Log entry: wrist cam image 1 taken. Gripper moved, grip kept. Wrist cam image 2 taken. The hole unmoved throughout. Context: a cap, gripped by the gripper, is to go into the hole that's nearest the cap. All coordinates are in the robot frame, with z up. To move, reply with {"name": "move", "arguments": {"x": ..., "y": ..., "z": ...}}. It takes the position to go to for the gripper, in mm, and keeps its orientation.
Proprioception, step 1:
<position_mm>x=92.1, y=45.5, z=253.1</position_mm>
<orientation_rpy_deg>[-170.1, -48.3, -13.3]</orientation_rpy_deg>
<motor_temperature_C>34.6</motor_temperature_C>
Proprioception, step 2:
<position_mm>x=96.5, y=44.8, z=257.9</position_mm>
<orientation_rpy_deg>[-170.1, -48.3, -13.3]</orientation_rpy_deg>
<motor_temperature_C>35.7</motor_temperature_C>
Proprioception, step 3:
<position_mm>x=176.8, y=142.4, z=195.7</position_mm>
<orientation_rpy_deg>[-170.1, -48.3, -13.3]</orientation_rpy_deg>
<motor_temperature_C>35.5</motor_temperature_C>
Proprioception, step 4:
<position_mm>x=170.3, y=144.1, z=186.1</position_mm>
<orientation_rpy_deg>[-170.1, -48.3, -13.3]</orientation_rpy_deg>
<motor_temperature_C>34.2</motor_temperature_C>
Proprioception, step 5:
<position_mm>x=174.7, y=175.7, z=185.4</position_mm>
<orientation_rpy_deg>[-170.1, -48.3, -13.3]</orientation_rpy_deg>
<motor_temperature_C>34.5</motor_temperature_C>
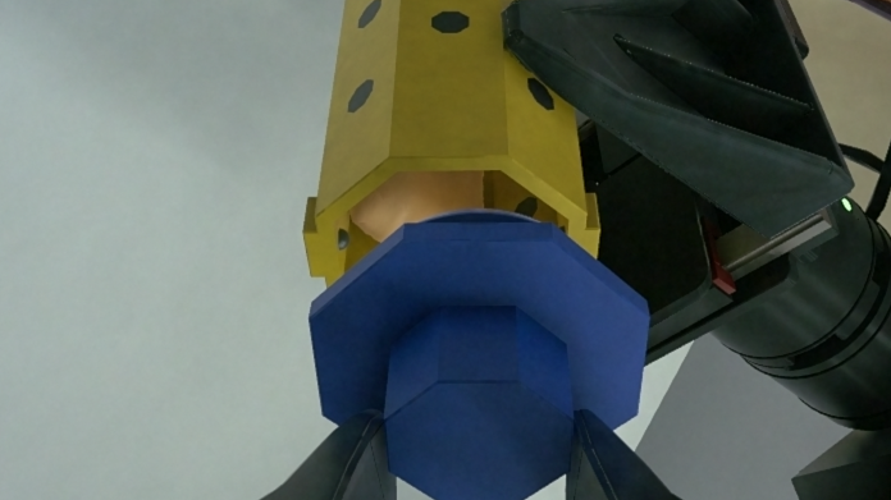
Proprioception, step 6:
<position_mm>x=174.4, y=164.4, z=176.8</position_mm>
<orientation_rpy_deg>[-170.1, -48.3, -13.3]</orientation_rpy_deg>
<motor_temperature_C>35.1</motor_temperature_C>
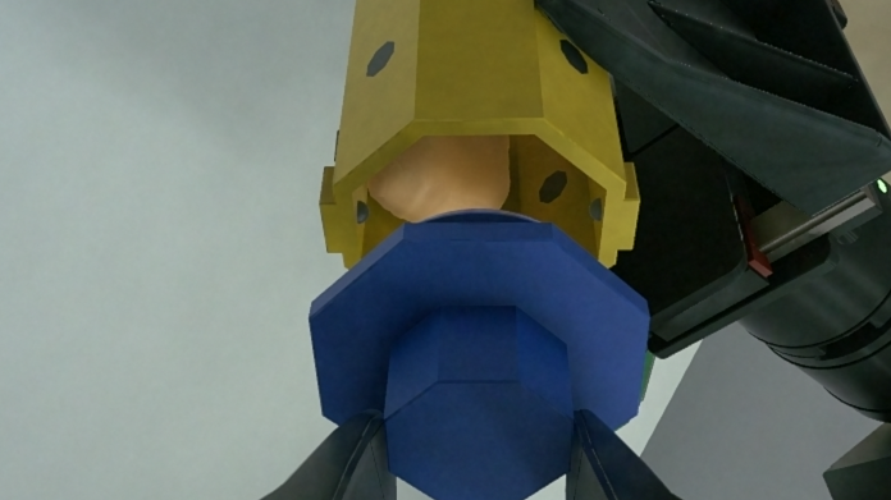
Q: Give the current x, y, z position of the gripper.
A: x=174.4, y=164.4, z=176.8
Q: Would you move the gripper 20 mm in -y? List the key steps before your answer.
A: Now at x=174.4, y=164.4, z=176.8
Move by x=0.0, y=-20.0, z=0.0
x: 174.4 + 0.0 = 174.4
y: 164.4 - 20.0 = 144.4
z: 176.8 + 0.0 = 176.8
Answer: {"name": "move", "arguments": {"x": 174.4, "y": 144.4, "z": 176.8}}
